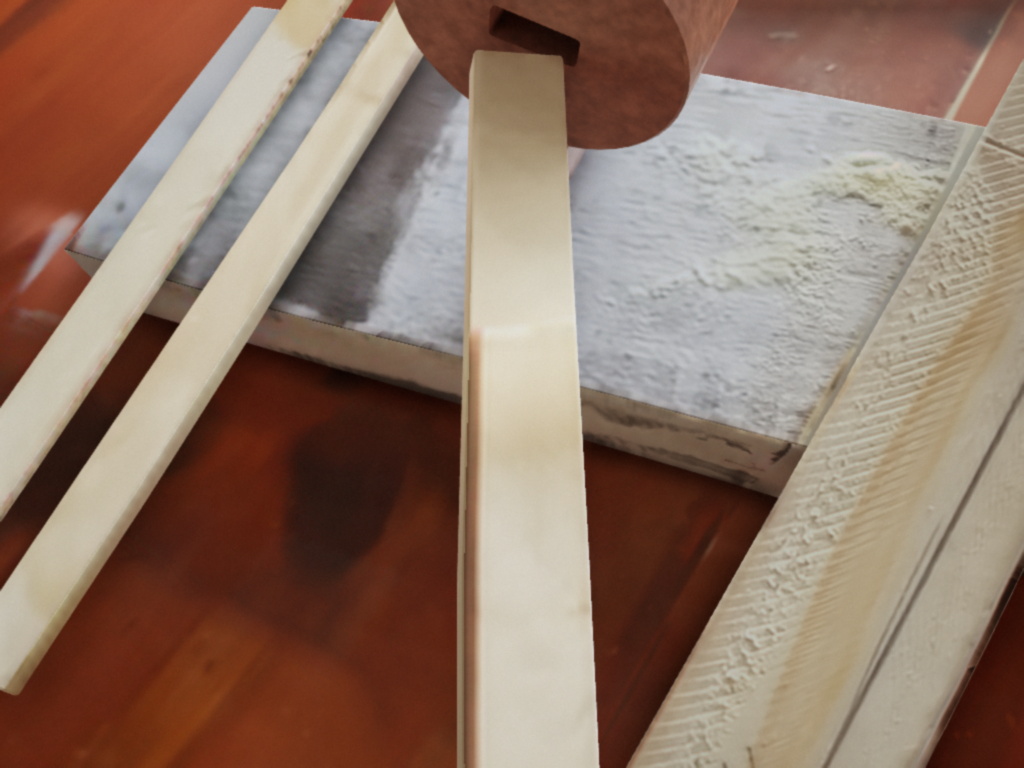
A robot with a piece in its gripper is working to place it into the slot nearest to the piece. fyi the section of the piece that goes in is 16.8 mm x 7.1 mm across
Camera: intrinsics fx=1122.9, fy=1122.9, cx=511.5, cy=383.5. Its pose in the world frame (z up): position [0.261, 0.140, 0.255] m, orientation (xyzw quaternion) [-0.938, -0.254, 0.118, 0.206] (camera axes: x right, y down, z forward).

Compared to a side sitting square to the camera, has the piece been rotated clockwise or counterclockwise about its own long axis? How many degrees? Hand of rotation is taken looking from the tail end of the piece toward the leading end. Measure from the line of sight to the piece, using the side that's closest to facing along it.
10° clockwise

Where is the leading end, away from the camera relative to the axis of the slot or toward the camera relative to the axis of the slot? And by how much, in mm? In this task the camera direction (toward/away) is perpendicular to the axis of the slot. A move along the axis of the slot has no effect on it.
0.3 mm toward

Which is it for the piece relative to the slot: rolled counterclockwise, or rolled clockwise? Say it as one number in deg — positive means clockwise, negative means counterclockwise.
6

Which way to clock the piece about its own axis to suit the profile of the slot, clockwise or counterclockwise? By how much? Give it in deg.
6° counterclockwise

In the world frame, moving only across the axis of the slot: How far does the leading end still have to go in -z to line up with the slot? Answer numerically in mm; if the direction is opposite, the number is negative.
0.4

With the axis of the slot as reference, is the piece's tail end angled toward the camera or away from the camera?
toward

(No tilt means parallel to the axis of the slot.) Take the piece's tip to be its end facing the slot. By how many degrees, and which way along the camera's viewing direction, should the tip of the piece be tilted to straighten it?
12° toward the camera

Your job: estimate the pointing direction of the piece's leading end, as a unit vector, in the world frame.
[-0.54, 0.84, 0.01]

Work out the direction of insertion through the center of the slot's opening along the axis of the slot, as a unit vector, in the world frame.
[-0.10, 0.99, 0.00]

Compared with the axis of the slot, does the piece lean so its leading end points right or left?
left

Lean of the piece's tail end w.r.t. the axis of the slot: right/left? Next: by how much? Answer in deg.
24° right

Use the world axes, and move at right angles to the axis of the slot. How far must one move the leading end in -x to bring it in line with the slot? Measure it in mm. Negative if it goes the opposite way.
-0.3

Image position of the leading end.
(516, 62)

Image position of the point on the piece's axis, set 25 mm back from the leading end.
(518, 173)

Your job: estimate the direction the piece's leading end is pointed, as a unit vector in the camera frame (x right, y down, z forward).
[-0.01, -0.90, 0.44]

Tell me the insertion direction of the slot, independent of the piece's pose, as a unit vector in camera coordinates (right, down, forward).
[0.43, -0.83, 0.36]

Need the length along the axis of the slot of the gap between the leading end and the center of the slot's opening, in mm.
6.7

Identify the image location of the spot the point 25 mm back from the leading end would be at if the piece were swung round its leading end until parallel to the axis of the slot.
(453, 166)

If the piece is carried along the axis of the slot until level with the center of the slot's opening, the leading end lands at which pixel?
(531, 35)

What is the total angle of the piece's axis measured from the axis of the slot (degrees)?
27
